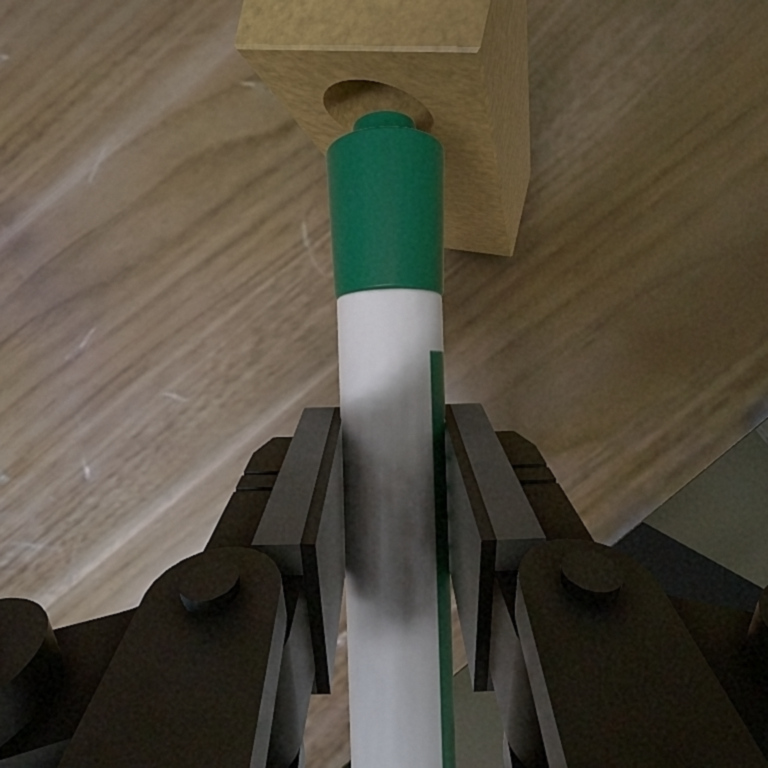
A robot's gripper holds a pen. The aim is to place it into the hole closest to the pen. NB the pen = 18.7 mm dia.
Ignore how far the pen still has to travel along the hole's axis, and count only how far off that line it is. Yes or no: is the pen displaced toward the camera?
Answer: Yes
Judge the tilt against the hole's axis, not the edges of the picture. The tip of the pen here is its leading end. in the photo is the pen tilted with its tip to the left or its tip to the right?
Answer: left
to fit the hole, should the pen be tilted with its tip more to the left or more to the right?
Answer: right
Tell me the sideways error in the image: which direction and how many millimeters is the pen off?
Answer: Right, 1.3 mm
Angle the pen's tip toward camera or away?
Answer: toward
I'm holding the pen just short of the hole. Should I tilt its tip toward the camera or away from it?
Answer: Toward the camera.
